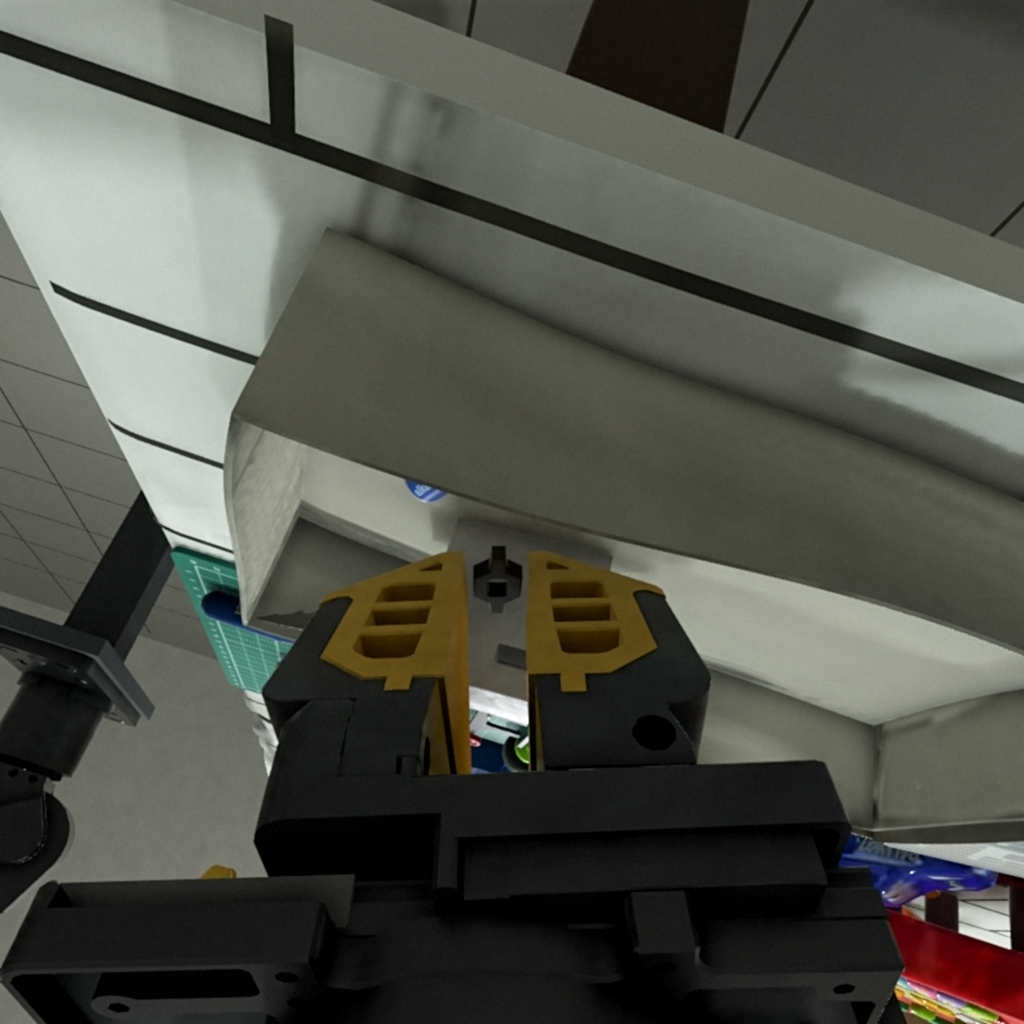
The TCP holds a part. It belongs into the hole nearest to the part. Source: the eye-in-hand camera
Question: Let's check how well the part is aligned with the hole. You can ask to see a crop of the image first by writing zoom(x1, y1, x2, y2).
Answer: zoom(400, 520, 610, 730)
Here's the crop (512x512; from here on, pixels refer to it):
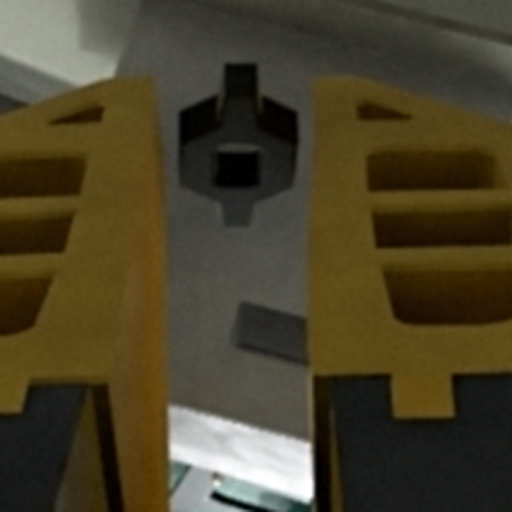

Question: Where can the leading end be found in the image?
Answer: [234, 211]

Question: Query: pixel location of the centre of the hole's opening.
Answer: [287, 336]

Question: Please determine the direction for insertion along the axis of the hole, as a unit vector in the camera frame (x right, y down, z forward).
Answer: [-0.04, 0.49, 0.87]

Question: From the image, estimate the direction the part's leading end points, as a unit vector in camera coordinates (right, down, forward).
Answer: [-0.04, 0.59, 0.81]

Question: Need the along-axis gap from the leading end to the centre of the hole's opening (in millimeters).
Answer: 29.5

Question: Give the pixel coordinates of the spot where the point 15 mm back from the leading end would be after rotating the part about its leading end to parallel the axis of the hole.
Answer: [238, 149]

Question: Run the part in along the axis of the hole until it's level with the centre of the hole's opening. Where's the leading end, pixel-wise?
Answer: [228, 313]

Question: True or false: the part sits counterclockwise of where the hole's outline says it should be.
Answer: True.

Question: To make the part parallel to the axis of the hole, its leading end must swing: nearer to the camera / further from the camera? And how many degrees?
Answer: 6.7° further

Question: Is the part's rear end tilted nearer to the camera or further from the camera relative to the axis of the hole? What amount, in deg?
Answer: 6.7° further

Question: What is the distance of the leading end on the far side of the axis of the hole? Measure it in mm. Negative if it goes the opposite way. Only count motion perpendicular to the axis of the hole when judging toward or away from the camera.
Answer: 2.0

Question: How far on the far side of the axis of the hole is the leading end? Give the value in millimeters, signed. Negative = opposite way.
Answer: 2.0
